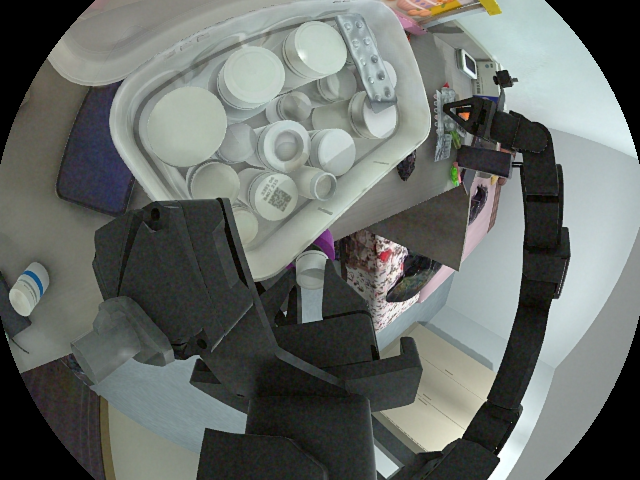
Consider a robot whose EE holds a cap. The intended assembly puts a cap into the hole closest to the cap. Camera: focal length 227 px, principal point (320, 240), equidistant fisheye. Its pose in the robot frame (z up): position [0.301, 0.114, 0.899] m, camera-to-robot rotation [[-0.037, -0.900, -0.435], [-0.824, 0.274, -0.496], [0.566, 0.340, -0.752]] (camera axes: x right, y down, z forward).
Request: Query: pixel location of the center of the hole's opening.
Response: (306, 257)

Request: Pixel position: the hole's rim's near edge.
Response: (307, 243)

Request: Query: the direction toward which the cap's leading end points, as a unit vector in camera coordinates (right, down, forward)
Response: [-0.07, -0.65, 0.76]

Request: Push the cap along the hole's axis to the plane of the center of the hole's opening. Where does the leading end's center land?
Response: (312, 257)

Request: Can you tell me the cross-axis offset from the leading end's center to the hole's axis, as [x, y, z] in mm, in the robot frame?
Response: [0.3, 3.8, -2.6]

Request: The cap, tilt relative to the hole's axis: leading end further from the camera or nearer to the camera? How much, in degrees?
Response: 5° nearer

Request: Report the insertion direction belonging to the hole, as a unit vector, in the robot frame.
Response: [0.16, -0.56, -0.81]

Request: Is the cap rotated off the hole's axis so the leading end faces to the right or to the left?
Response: Left

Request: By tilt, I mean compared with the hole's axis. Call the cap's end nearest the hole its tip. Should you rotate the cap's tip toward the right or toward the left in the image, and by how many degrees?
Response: Toward the right, 4°
